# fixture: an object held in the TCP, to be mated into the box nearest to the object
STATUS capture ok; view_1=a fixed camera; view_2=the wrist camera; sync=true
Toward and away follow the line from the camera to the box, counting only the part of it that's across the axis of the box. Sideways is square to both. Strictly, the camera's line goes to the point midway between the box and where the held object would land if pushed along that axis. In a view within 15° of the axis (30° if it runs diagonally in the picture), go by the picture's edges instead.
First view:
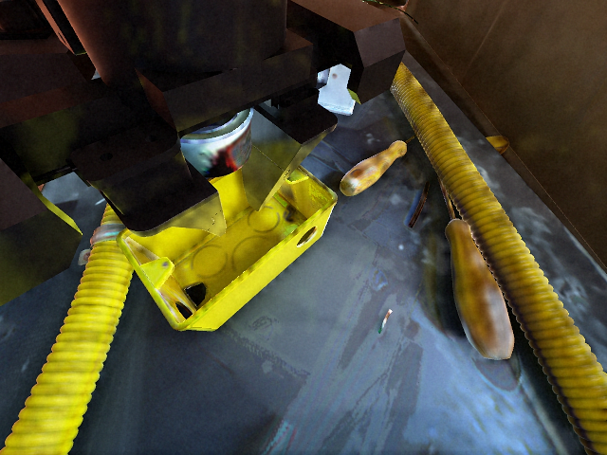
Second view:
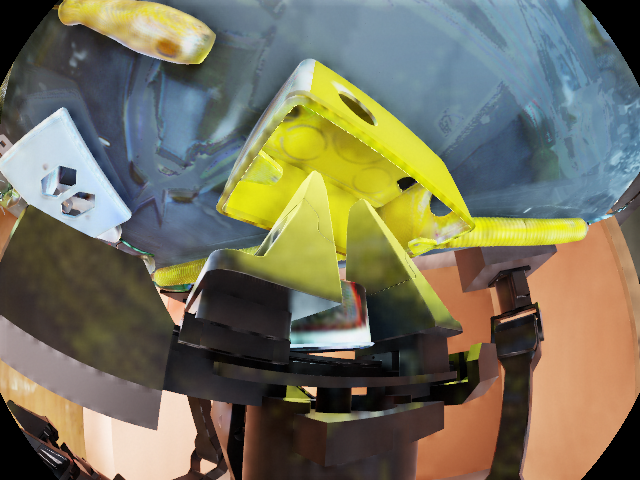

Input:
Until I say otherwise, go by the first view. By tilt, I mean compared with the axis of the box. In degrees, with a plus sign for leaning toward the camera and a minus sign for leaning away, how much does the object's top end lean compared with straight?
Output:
+3°
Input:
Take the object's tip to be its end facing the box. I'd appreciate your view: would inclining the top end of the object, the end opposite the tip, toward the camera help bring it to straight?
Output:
No
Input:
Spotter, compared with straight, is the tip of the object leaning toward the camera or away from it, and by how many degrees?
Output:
Away from the camera, 3°
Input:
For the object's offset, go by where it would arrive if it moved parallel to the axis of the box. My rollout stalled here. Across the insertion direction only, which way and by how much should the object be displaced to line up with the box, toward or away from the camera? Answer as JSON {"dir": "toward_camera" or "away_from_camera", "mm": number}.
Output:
{"dir": "toward_camera", "mm": 20.2}
